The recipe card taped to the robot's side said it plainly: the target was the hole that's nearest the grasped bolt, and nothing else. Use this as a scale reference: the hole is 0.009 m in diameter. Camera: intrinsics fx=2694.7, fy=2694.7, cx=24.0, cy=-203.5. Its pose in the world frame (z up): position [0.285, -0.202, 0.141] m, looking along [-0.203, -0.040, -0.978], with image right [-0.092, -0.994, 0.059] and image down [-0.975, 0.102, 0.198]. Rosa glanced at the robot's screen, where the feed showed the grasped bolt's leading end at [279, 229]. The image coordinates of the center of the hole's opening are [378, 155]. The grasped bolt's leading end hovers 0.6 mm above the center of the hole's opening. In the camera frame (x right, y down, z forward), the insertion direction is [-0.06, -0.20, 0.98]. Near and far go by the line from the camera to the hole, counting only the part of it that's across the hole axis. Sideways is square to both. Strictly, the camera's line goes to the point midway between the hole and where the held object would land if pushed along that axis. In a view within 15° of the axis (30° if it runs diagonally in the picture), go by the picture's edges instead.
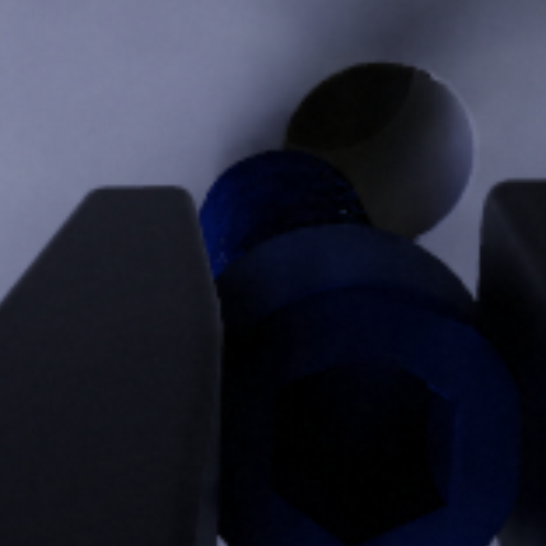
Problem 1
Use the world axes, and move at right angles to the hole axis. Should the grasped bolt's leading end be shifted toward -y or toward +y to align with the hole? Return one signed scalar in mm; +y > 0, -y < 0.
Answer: -5.1
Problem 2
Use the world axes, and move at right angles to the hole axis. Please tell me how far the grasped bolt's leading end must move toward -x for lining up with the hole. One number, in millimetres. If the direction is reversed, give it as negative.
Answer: -2.9
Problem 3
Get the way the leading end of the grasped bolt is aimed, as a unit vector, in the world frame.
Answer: [-0.08, -0.04, -1.00]
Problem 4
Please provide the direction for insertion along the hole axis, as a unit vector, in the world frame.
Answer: [0.00, 0.00, -1.00]
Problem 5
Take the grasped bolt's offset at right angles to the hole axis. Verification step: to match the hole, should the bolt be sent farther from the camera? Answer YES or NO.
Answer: NO
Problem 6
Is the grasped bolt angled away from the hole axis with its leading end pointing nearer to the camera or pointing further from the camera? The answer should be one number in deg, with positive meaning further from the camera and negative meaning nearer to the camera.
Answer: 5
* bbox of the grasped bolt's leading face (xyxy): [192, 145, 365, 312]
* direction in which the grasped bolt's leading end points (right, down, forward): [-0.01, -0.12, 0.99]
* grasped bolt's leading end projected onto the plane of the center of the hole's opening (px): [277, 224]
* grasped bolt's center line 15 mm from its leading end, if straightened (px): [333, 356]
